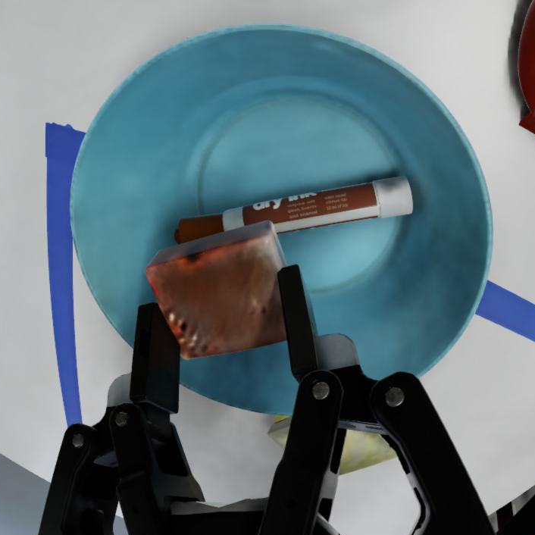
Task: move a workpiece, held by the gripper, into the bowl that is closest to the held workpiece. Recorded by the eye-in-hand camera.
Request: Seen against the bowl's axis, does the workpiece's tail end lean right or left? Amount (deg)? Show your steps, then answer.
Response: Leading end at (226, 284)
10 mm back along its center line: (222, 299)
If it were straight, that would be at (219, 299)
The difference has a component of 2.8 px right
At about 2.75 px/mm, that's 2.8 / 2.75 = 1.0 mm
Its tail end leans asin(1.0 / 10) = 6° that way, so its leading end points left
Final answer: Right, 6°
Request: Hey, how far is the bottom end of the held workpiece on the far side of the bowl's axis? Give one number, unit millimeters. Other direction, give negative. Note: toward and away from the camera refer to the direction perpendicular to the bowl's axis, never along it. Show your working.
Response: Leading end at (226, 284), bowl at (266, 268)
Gap along the axis ≈ 6.3 mm
Pushed straight in, it lands at (230, 276)
Its miss has a component of 20.8 px away from the camera
Scale that way ≈ 2.14 px/mm
Offset = 20.8 / 2.14 = 9.7 mm
Final answer: 9.7
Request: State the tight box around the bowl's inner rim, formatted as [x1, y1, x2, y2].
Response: [75, 31, 487, 413]
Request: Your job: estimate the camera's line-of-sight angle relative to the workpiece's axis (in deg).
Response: 35°
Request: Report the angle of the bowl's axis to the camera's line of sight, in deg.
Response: 31°
